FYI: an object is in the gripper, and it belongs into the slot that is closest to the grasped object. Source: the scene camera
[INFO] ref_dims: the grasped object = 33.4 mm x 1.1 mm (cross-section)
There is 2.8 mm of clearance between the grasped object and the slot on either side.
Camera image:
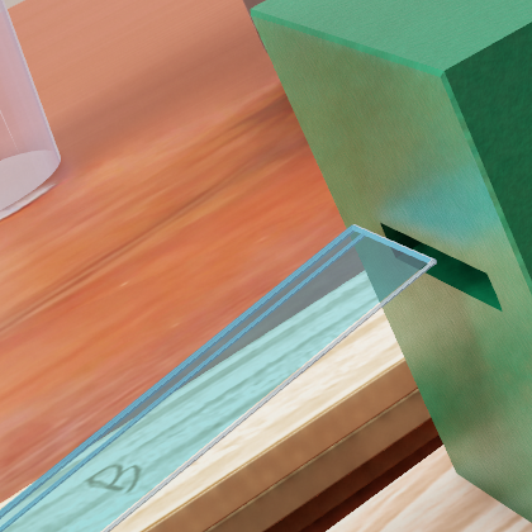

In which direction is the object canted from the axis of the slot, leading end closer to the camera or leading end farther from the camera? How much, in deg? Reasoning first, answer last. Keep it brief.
If it were straight, the object would be seen about 74° from end-on
It's seen about 78° from end-on
Its rear end leans 78 - 74 = 4° farther from the camera, so its leading end points closer to the camera
Final answer: Closer, 4°

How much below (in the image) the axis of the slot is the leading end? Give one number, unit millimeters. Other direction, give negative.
-6.6

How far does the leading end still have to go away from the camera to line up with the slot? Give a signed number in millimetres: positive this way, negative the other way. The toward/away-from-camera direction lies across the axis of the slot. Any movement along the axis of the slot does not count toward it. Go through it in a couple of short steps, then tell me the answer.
Leading end at (394,241), slot at (438,265)
Gap along the axis ≈ 2.5 mm
Pushed straight in, it lands at (408,233)
Its miss has a component of 10.8 px farther from the camera
Scale that way ≈ 1.83 px/mm
Offset = 10.8 / 1.83 = 5.9 mm
Final answer: -5.9

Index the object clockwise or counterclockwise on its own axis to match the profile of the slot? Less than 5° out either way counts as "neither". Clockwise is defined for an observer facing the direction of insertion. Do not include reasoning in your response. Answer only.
neither

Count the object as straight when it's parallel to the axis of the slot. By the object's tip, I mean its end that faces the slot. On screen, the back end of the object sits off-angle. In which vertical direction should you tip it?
Up

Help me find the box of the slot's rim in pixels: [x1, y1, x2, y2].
[379, 222, 503, 312]

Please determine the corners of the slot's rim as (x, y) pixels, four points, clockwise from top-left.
(379,222), (487,273), (503,312), (394,257)

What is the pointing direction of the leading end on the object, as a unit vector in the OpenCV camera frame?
[0.75, -0.62, 0.22]

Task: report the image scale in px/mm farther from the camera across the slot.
1.9
